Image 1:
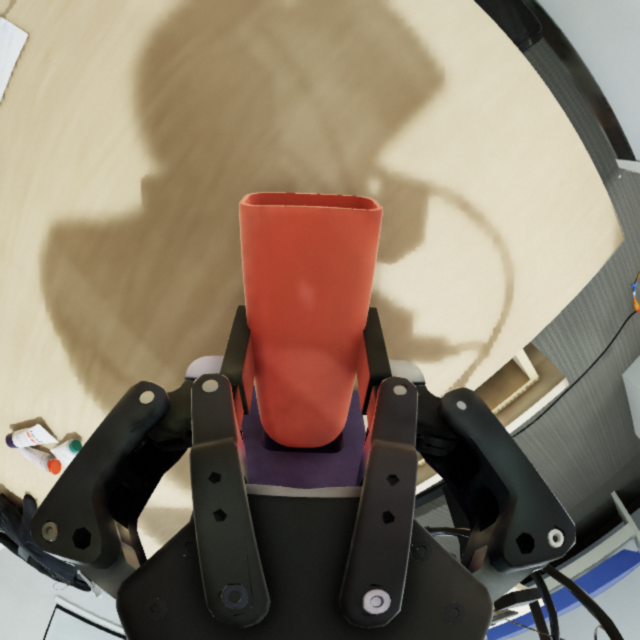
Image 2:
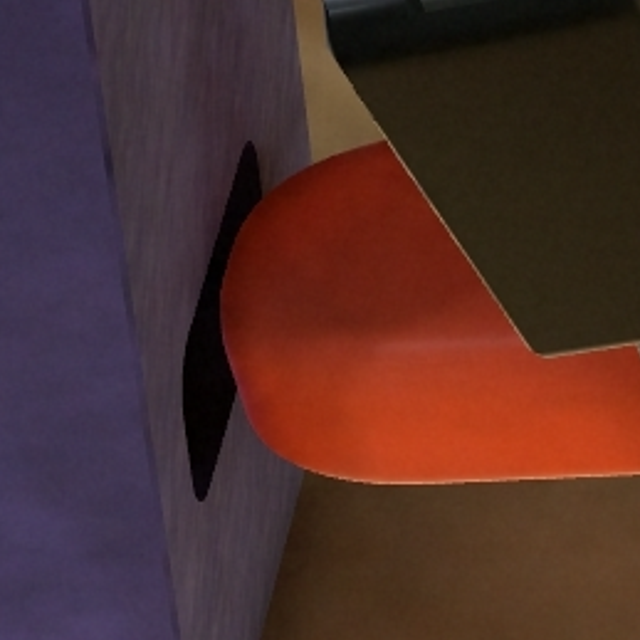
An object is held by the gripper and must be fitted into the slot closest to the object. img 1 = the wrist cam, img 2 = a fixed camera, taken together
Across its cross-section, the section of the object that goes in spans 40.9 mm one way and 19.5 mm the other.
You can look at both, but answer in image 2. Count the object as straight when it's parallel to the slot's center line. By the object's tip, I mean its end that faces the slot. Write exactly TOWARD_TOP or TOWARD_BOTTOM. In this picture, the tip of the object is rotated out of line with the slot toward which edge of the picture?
TOWARD_BOTTOM
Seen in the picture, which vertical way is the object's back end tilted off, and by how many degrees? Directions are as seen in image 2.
Up, 6°
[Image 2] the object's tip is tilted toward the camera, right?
no
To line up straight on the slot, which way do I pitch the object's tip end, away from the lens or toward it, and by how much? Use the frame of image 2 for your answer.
Toward the lens, 5°
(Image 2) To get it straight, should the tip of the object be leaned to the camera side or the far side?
Lean it 5° to the camera side.
